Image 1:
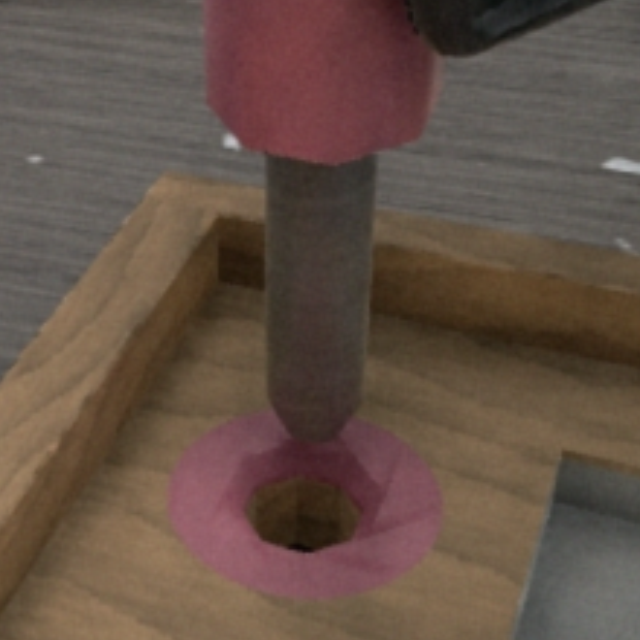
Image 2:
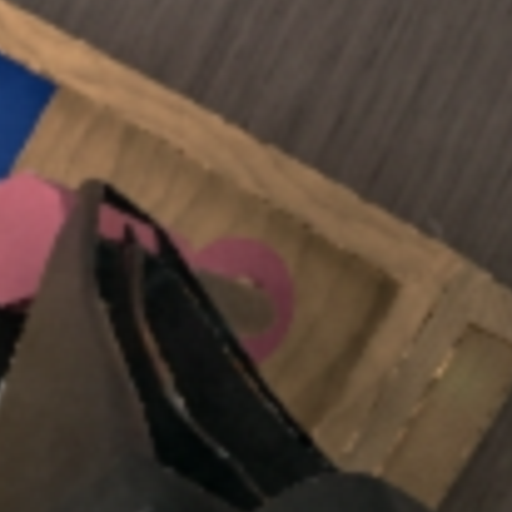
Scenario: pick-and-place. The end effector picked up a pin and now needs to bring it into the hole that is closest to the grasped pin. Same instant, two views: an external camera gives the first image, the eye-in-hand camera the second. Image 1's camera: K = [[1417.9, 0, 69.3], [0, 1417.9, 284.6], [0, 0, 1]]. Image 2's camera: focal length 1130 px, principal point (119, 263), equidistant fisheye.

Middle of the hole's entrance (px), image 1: (303, 496)
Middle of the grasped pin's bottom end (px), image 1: (313, 423)
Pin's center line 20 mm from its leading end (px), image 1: (319, 236)
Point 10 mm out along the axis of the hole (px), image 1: (306, 401)
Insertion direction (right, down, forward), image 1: [0.07, 0.82, 0.57]
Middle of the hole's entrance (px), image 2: (231, 303)
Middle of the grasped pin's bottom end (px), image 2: (263, 316)
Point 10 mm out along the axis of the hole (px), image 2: (203, 295)
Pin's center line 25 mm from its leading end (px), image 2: (177, 289)
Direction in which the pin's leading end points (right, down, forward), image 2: [0.58, 0.19, 0.79]
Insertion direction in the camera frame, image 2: [0.52, 0.16, 0.84]
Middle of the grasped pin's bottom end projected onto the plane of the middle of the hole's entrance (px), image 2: (268, 317)
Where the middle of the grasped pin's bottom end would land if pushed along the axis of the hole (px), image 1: (312, 439)
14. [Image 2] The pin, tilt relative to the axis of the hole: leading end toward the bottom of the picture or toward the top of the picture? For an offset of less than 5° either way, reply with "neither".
neither
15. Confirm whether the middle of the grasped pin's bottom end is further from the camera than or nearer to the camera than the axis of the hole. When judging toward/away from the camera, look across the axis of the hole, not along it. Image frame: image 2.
Nearer
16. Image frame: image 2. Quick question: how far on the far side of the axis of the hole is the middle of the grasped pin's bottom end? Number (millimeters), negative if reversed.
-6.9
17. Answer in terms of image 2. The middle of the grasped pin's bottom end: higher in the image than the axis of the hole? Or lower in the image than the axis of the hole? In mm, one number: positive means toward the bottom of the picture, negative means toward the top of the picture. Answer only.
0.5
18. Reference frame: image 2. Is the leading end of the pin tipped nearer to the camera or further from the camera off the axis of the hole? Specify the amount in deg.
4.9° nearer
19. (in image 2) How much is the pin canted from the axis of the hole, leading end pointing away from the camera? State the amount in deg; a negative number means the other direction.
-4.9
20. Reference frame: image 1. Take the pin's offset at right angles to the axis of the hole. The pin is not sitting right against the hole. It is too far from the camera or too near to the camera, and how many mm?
Too far from the camera, by 6.9 mm.
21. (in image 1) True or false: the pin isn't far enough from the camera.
False
